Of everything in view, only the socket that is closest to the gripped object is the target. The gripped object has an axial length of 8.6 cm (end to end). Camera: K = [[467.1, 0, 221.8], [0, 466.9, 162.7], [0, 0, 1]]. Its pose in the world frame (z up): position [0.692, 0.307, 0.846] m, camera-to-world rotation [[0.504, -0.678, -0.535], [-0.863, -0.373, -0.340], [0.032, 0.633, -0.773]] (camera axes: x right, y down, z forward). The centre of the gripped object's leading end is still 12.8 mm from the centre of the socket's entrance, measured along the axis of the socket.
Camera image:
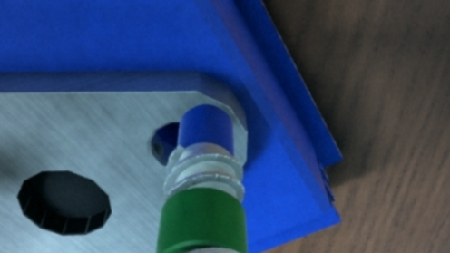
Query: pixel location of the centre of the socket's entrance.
(180, 149)
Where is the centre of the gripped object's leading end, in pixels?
(206, 121)
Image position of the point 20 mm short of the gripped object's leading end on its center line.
(205, 165)
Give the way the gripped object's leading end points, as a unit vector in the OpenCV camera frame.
[-0.01, -0.65, 0.76]
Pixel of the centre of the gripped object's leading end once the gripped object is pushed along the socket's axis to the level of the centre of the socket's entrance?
(206, 99)
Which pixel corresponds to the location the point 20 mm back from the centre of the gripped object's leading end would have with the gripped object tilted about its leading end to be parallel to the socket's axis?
(207, 164)
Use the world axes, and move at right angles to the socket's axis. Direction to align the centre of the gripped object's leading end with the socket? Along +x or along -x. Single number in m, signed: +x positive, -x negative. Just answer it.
-0.0220
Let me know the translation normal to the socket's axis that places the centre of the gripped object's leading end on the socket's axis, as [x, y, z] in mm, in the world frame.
[-22.0, -2.1, 0.0]
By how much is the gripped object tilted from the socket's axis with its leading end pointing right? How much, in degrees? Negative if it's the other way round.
1
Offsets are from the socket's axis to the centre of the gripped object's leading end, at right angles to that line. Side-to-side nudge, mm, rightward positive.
-8.0 mm
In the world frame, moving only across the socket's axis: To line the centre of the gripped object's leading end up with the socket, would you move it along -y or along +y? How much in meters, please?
0.0021 m -y
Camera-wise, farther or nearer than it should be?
Nearer
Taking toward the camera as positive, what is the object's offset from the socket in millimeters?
20.6 mm
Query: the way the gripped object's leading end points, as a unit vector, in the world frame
[0.03, -0.01, -1.00]
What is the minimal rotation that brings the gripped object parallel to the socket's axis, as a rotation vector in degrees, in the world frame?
[1, 2, 0]
